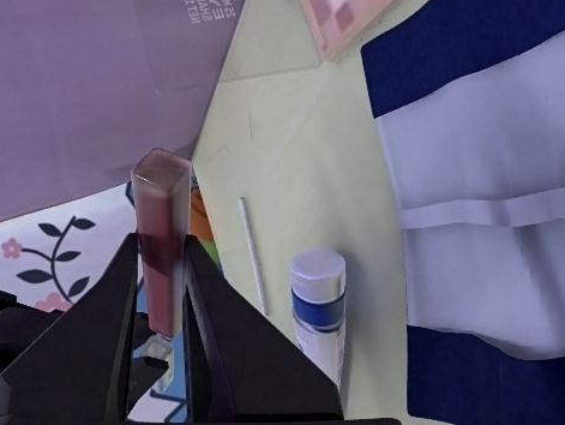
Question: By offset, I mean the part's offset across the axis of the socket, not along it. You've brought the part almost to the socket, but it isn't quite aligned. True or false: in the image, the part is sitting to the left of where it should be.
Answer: False
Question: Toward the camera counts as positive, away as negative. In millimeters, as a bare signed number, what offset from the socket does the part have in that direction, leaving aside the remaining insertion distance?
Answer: -6.2
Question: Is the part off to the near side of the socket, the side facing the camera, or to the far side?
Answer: far
